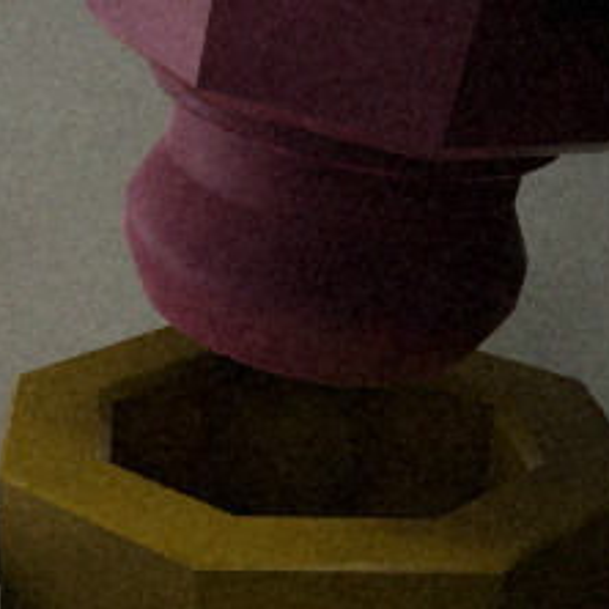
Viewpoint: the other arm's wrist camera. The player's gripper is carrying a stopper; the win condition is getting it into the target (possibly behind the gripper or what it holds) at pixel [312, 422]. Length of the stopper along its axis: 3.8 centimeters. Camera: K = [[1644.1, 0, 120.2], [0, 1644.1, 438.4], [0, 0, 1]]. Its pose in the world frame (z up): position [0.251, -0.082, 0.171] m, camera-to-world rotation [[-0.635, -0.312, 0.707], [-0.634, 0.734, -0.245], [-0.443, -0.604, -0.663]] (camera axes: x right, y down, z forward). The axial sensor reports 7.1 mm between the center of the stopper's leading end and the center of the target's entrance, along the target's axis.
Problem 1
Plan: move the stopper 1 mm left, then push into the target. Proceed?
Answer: No. That move goes the wrong way. Swing the stopper's rear end 9° left and 6° farther from the camera, pivoting on its leading end. Shift the stopper 1 mm right. Then push it straight in.
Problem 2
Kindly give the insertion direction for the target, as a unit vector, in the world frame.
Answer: [0.00, 0.58, -0.81]
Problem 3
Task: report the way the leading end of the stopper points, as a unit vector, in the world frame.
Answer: [0.19, 0.60, -0.78]
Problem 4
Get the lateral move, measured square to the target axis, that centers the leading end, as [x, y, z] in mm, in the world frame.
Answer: [-0.4, -0.6, -0.4]
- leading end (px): [306, 306]
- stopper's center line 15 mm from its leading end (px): [368, 43]
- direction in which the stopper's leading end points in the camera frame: [-0.15, 0.85, 0.50]
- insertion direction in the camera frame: [-0.01, 0.92, 0.40]
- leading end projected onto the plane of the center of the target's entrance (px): [299, 423]
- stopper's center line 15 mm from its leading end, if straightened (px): [321, 31]
